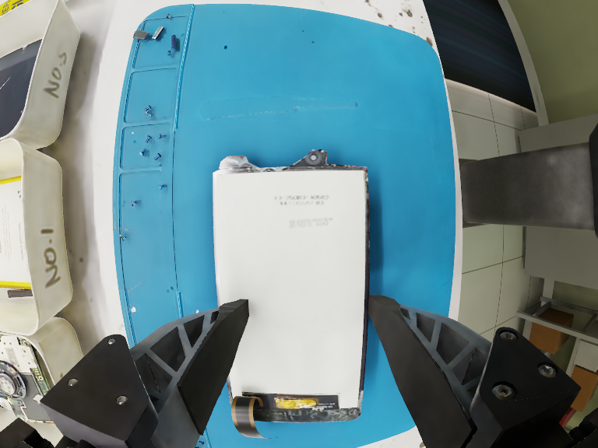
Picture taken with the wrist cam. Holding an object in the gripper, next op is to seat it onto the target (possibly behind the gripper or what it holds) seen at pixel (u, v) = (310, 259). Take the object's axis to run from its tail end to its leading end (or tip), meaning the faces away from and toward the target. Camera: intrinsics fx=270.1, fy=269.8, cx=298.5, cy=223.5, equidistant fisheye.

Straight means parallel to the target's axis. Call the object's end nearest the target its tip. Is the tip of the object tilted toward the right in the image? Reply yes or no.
yes
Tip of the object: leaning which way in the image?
Right
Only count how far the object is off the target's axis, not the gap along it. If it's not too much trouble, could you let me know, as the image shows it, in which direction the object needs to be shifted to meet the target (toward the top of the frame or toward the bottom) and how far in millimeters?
Toward the top of the frame, 26.3 mm
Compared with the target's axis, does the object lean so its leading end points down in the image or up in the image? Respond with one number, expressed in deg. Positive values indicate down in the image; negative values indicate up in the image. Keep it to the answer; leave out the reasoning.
1
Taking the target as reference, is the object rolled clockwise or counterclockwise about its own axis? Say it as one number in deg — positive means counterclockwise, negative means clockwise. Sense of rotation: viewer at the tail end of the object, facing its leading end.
1
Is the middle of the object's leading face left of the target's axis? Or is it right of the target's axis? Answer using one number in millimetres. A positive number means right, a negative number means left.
-12.7
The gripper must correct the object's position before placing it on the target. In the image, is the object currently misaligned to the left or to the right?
To the left
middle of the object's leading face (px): (292, 321)
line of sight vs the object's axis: 22 deg
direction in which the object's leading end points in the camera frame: [0.03, -0.02, 1.00]
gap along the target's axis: 15.6 mm
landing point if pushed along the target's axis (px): (286, 310)
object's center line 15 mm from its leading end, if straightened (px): (299, 335)
